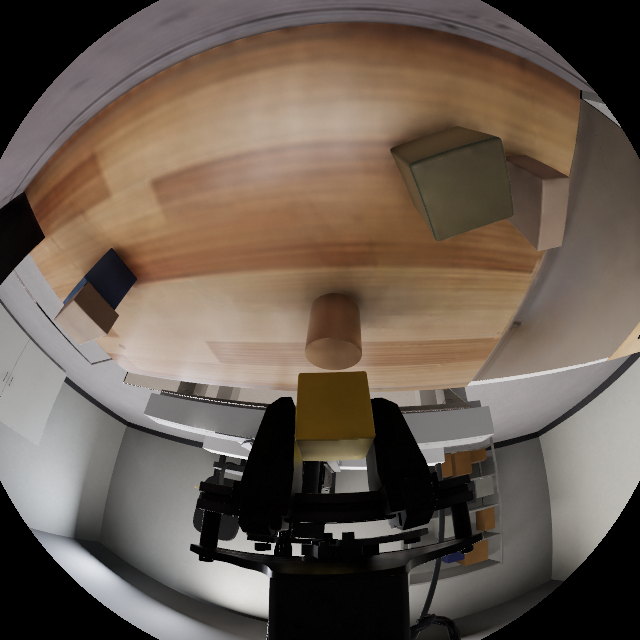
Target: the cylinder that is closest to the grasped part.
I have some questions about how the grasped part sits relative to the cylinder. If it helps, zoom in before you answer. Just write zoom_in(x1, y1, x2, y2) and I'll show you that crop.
zoom_in(250, 310, 450, 510)
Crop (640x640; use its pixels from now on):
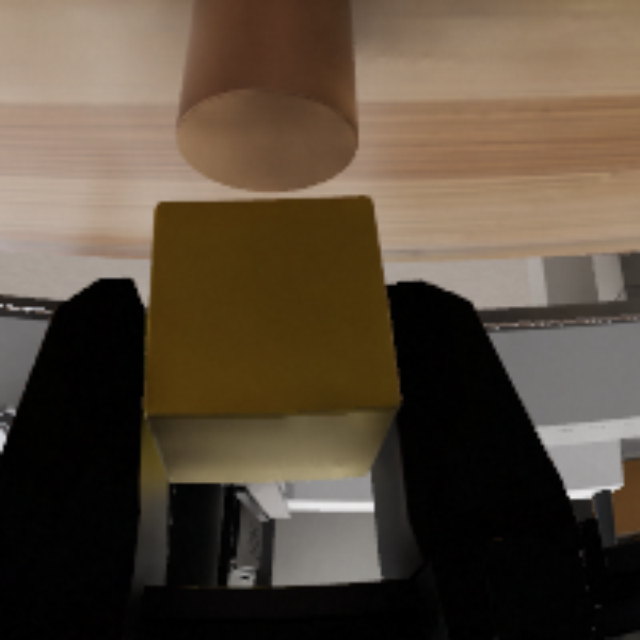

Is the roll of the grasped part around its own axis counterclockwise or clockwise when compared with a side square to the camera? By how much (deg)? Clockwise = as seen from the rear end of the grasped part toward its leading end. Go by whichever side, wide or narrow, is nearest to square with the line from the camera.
2° clockwise

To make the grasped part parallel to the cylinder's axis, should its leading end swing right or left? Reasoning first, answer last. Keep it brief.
Leading end at (263, 256)
20 mm back along its center line: (268, 389)
If it were straight, that would be at (256, 394)
The difference has a component of 11.5 px right
At about 7.95 px/mm, that's 11.5 / 7.95 = 1.4 mm
Its rear end leans asin(1.4 / 20) = 4° that way, so its leading end points left
Answer: right

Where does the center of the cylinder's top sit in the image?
(266, 147)

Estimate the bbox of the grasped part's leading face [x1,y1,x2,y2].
[153, 191, 373, 307]

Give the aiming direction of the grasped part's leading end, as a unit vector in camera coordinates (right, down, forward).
[-0.01, -0.67, 0.74]

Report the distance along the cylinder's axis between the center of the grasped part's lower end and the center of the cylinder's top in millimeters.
18.3 mm

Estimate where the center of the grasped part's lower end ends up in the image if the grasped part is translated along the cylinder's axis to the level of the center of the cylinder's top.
(267, 147)

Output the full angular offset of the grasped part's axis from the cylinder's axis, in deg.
7
